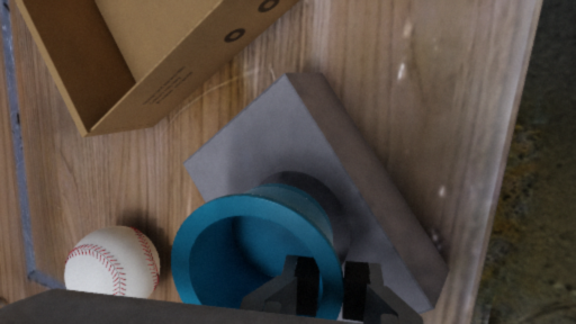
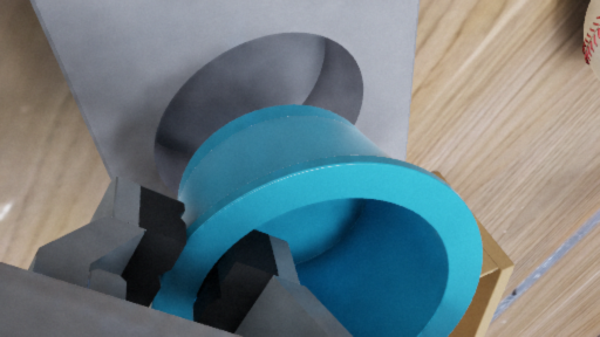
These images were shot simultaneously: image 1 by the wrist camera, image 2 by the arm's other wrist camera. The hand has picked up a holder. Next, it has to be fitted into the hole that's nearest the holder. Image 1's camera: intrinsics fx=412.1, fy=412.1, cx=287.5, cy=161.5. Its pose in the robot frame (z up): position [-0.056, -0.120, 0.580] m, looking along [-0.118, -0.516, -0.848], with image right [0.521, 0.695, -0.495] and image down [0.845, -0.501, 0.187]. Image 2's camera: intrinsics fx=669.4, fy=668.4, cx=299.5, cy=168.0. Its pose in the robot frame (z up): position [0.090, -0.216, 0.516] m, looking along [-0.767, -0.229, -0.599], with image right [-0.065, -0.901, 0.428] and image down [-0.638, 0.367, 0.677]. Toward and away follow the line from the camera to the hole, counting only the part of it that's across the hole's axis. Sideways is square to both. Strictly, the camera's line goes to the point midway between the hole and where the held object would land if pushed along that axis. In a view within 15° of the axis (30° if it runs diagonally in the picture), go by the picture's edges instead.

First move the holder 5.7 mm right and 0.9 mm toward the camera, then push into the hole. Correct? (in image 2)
No. Tilt the holder's tail end 5.0° right and 15.5° away from the camera, pivoting on its leading end. Then make that move, and guide it straight in.
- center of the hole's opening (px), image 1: (295, 227)
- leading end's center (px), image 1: (279, 233)
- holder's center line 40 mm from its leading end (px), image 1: (254, 277)
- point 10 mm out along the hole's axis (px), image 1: (286, 233)
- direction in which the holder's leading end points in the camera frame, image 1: [0.25, -0.30, 0.92]
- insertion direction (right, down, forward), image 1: [0.50, -0.19, 0.85]
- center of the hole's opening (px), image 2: (264, 128)
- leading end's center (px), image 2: (279, 193)
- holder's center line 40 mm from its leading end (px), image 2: (321, 298)
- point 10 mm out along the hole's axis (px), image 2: (278, 151)
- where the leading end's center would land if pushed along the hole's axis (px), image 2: (248, 140)
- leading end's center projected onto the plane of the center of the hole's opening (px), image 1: (300, 220)
